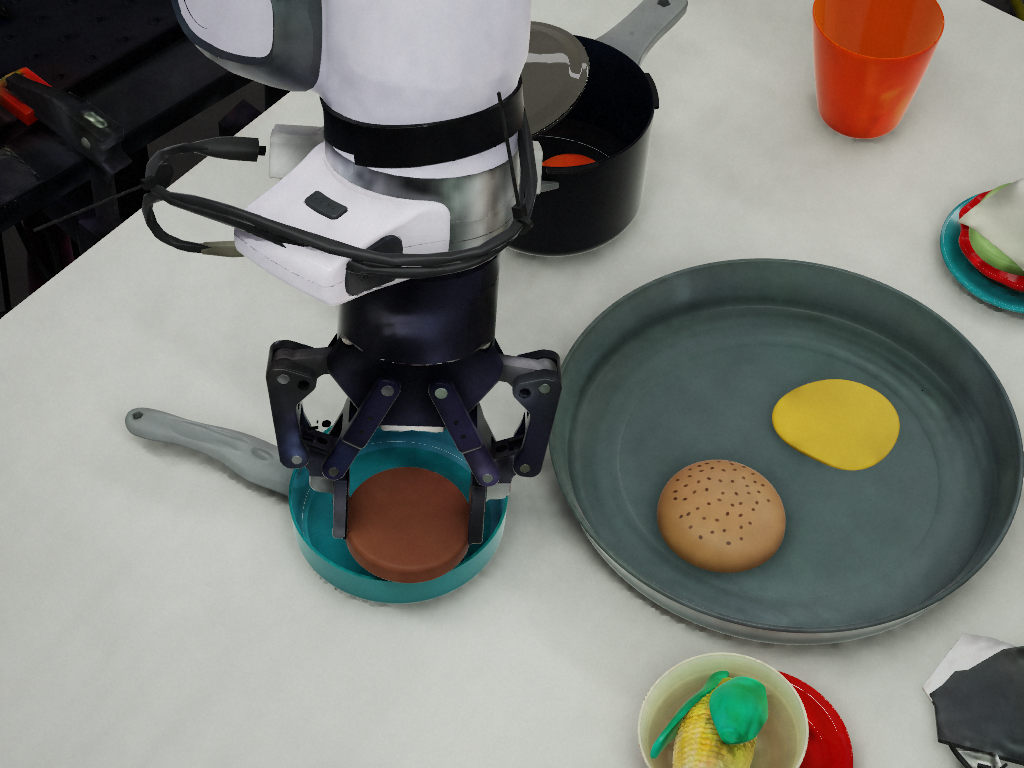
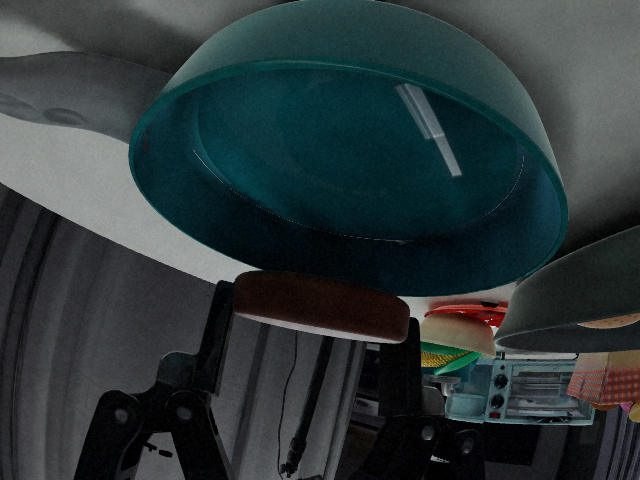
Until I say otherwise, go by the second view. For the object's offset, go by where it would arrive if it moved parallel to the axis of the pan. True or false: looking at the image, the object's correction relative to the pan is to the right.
True
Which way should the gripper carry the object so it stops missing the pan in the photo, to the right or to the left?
It should carry it to the right.
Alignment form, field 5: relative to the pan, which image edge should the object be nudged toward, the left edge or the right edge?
Right edge
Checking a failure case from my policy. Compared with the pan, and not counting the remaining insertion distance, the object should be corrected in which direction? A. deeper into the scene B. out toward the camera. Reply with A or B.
B
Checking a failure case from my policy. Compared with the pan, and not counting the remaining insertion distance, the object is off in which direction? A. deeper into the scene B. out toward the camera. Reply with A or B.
A
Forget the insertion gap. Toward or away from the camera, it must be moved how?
Toward the camera
